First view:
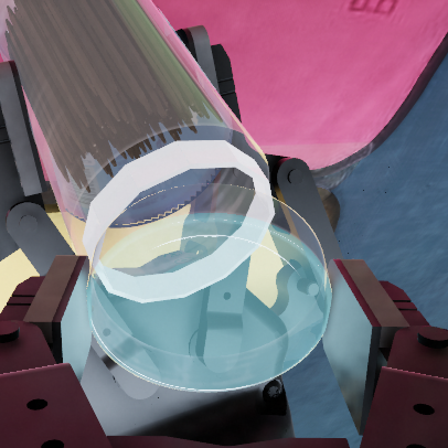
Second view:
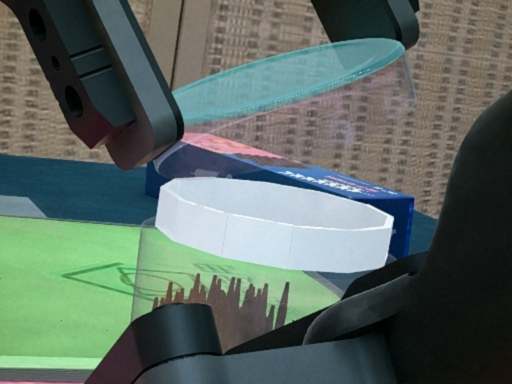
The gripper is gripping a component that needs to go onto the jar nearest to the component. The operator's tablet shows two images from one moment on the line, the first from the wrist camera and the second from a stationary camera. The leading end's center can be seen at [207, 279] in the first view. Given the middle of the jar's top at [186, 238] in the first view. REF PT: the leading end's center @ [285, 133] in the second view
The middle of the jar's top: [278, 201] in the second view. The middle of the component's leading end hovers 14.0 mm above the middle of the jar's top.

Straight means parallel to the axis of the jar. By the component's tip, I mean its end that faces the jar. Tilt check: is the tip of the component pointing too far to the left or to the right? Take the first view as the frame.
right
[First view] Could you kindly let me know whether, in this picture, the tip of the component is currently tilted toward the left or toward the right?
The tip is tilted toward the right.
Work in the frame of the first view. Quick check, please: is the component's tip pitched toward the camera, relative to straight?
No
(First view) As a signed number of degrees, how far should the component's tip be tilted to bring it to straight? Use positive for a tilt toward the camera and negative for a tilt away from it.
+17°
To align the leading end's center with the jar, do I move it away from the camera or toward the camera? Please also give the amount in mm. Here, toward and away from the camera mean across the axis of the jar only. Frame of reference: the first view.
0.6 mm away
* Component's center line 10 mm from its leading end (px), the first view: [208, 309]
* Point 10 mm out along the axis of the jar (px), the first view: [202, 267]
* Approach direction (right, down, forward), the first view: [-0.37, -0.71, 0.59]
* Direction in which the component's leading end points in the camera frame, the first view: [0.01, -0.65, 0.76]
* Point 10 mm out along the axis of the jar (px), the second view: [285, 153]
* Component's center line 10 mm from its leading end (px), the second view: [272, 86]
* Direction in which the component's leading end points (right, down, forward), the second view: [0.26, 0.93, 0.24]
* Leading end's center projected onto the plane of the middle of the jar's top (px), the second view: [275, 200]
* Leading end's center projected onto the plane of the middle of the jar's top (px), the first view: [185, 237]
